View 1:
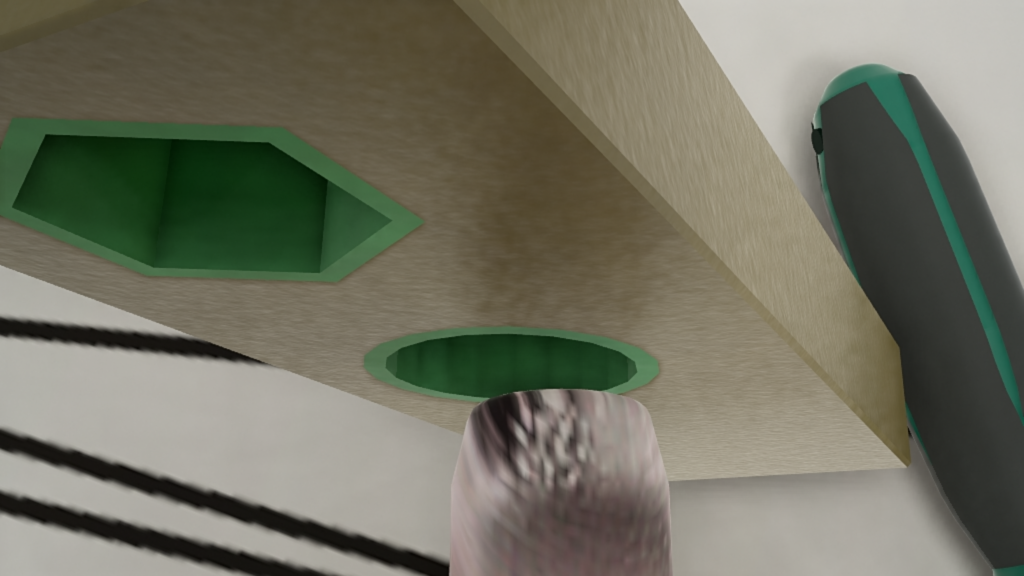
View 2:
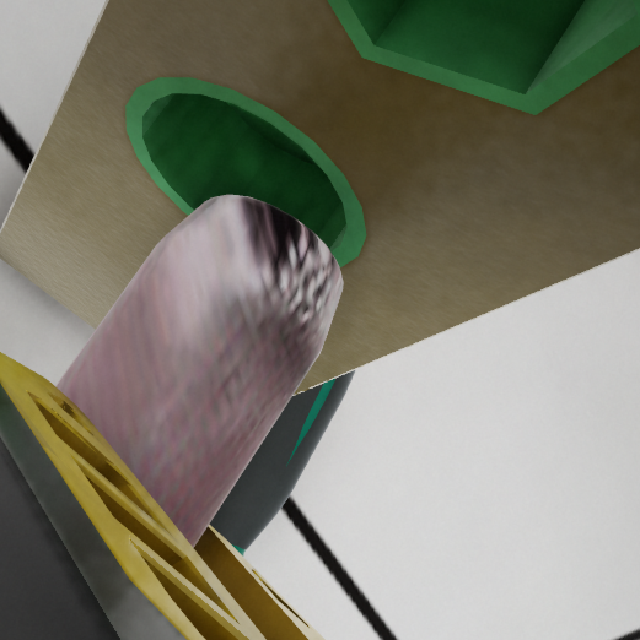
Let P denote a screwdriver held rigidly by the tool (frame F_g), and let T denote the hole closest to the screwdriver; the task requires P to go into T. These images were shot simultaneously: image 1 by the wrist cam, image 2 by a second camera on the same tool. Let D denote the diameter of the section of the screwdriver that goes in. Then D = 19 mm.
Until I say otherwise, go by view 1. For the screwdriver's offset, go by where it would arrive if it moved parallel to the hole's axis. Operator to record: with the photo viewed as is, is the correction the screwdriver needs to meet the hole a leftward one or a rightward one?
Leftward
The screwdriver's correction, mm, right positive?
-4.5 mm
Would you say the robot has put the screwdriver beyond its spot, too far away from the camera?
No
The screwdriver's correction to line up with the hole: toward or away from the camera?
Away
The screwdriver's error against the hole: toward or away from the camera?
Toward
